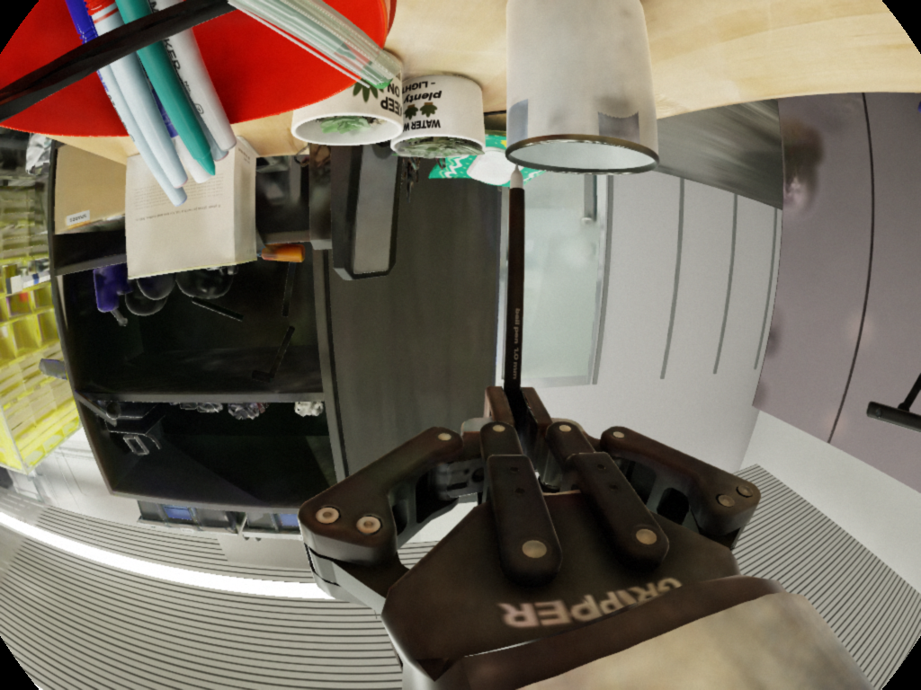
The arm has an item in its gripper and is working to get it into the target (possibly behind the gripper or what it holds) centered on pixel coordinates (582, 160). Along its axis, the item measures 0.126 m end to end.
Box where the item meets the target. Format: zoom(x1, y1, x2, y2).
zoom(290, 0, 730, 440)
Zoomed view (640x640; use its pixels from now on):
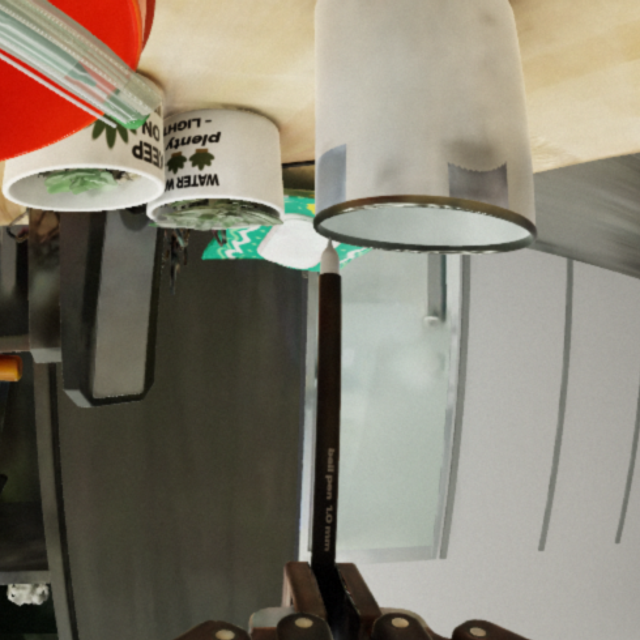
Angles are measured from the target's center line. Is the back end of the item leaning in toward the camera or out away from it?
toward
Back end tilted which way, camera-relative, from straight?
Toward the camera.
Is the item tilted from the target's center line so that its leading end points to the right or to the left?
Left
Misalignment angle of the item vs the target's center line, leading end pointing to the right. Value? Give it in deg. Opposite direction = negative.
-2
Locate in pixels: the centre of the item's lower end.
(329, 237)
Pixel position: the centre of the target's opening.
(425, 233)
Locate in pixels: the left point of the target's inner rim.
(318, 230)
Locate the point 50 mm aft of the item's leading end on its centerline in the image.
(329, 381)
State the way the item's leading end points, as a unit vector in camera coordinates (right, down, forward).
[0.04, -1.00, 0.01]
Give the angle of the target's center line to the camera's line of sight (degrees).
77°
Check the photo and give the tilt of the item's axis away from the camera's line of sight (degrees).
61°
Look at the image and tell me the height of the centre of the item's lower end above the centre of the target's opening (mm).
2.7 mm
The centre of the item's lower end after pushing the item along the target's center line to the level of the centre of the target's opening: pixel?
(329, 229)
